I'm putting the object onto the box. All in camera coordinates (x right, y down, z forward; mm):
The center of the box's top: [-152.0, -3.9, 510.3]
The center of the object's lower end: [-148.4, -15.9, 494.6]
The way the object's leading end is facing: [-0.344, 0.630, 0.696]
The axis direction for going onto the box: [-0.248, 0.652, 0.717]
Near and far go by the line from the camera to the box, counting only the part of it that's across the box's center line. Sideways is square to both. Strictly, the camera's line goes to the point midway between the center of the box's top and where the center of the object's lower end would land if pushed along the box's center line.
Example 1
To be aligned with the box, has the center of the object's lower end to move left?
No
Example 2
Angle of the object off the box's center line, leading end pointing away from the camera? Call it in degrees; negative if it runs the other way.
+1
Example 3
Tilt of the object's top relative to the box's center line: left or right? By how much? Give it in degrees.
Right, 6°
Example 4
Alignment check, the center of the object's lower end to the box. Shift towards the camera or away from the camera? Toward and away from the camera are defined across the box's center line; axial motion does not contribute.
Away
